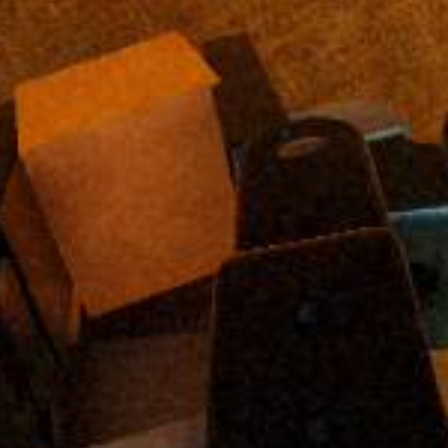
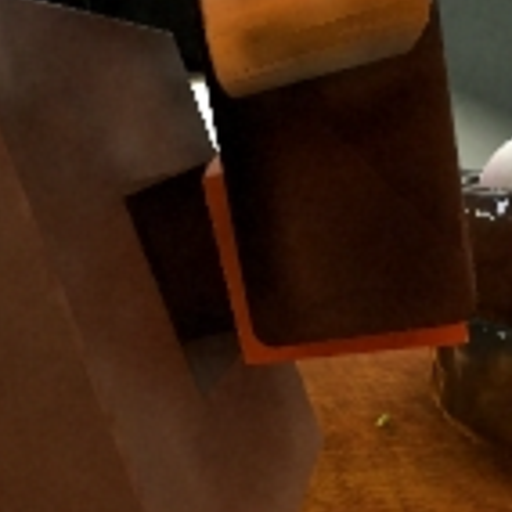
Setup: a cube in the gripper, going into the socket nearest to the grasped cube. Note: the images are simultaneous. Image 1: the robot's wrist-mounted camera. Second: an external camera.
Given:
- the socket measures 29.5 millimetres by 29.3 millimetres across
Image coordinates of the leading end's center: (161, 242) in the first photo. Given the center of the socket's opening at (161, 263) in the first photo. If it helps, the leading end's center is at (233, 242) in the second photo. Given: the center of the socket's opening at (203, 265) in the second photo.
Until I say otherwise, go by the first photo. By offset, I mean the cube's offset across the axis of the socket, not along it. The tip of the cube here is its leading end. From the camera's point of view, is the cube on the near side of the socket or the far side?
The near side.
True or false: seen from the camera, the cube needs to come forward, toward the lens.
False
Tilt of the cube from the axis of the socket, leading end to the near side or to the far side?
near side
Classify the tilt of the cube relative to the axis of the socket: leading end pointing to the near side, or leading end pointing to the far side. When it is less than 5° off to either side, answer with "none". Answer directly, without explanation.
near side
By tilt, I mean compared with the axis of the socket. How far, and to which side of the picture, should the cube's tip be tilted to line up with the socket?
12.0° to the left
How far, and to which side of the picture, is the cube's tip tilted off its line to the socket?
12.0° to the right
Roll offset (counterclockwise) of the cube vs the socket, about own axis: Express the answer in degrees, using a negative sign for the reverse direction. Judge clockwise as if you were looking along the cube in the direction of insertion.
10.1
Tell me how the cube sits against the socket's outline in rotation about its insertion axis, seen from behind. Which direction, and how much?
Counterclockwise, 10.1 degrees
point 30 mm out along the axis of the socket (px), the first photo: (145, 89)
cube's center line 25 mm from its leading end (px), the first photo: (106, 84)
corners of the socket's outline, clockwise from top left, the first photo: (68, 210), (246, 195), (273, 325), (60, 343)
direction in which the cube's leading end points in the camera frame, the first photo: [0.25, 0.85, 0.47]
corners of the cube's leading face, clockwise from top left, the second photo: (223, 140), (255, 286), (245, 366), (201, 177)
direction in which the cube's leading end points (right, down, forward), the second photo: [-0.93, 0.16, 0.33]
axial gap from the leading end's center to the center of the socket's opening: 6 mm
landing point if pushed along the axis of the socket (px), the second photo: (198, 254)
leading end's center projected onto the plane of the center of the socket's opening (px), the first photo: (164, 271)
